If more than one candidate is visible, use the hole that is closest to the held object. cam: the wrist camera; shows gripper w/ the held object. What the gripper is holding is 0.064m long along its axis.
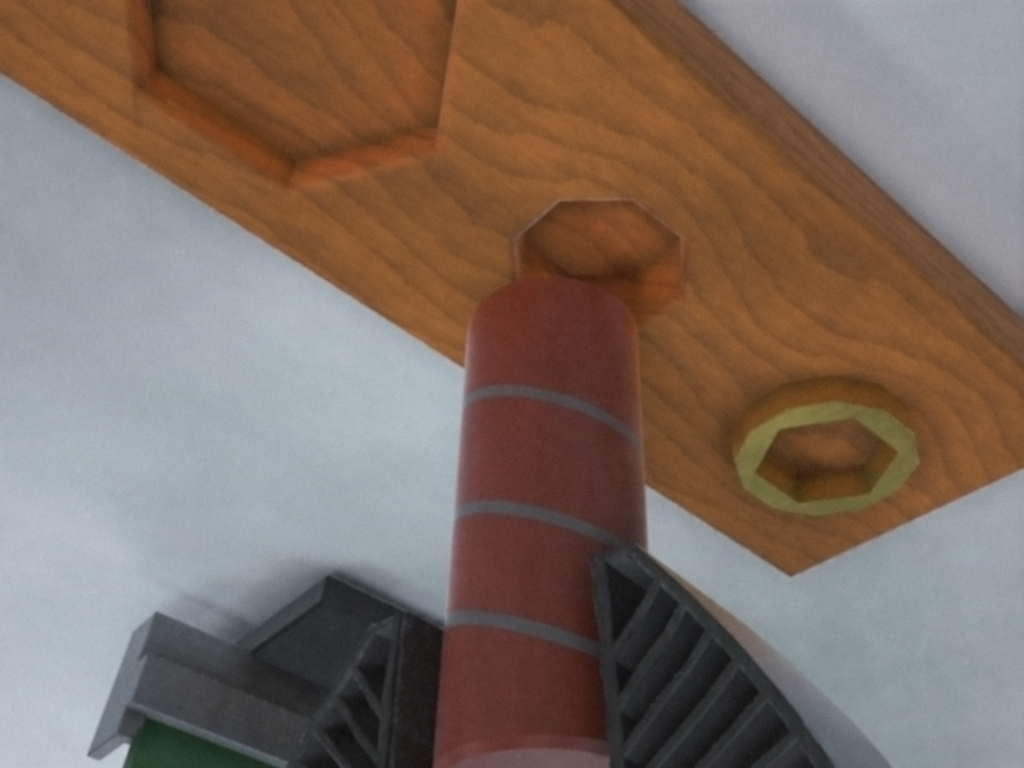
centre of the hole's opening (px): [598, 271]
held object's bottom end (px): [552, 331]
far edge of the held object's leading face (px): [549, 383]
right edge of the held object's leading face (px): [636, 333]
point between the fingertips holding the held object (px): [557, 625]
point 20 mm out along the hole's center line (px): [593, 363]
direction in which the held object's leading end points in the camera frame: [0.03, -0.78, 0.63]
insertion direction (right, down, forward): [0.09, -0.73, 0.68]
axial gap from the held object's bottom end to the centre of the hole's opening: 16.5 mm
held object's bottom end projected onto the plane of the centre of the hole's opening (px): [558, 256]
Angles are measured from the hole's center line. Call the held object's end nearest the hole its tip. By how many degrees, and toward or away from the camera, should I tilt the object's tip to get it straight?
4 degrees, away from the camera.
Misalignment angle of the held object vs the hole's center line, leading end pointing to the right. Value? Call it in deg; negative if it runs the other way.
-3
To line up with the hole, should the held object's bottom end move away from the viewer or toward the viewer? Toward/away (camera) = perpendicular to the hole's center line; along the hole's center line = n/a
away
